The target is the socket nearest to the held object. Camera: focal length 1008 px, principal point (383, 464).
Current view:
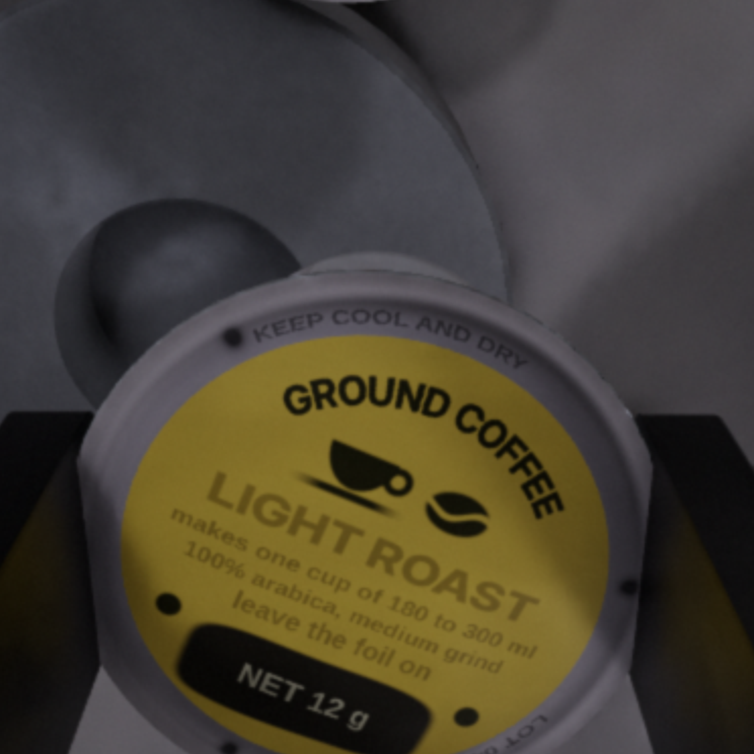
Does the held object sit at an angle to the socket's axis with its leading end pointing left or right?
right
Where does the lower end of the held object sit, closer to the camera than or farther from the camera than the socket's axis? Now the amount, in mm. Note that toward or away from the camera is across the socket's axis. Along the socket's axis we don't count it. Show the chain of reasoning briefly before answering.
Leading end at (375, 397), socket at (189, 333)
Gap along the axis ≈ 29.8 mm
Pushed straight in, it lands at (376, 317)
Its miss has a component of 63.2 px closer to the camera
Scale that way ≈ 6.21 px/mm
Offset = 63.2 / 6.21 = 10.2 mm
=> 10.2 mm closer
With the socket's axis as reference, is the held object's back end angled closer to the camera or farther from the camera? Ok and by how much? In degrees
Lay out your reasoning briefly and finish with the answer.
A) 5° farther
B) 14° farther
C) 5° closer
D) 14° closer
If it were straight, the held object would be seen about 24° from end-on
It's seen about 19° from end-on
Its back end leans 24 - 19 = 5° closer to the camera, so its leading end points farther from the camera
=> C
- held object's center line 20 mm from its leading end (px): (371, 458)
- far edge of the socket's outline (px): (165, 447)
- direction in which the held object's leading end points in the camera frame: [0.01, -0.39, 0.92]
